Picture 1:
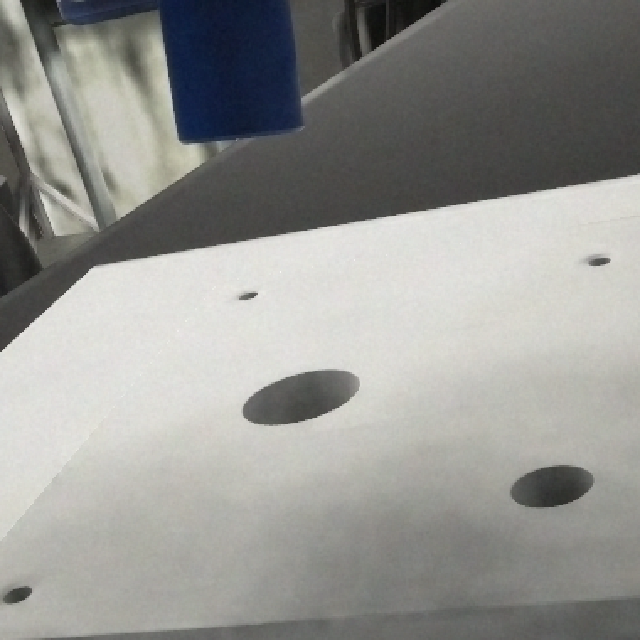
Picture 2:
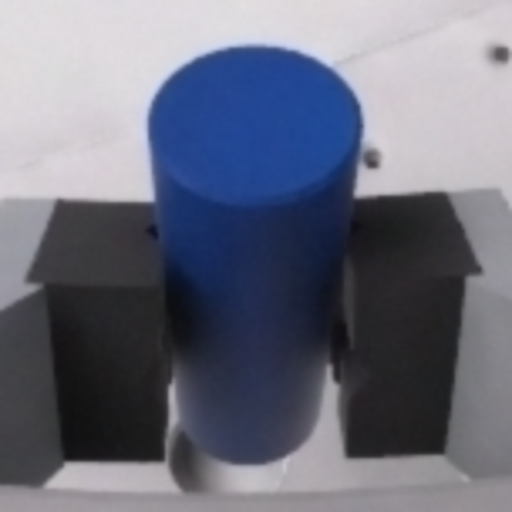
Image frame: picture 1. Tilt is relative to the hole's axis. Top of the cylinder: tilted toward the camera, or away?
Away
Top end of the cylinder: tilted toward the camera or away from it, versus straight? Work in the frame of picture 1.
Away
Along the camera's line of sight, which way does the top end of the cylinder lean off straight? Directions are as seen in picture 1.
Away from the camera
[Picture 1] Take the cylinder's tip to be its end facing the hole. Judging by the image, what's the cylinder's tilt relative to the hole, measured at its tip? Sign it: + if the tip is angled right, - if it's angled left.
-8.6°
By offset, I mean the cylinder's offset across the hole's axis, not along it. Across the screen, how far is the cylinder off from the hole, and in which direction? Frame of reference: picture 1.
1.8 mm to the right
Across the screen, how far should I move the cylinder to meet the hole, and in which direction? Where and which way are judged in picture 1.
1.8 mm to the left
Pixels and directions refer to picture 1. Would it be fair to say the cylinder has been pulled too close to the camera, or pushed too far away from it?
pulled
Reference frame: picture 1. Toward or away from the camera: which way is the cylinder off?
Toward the camera
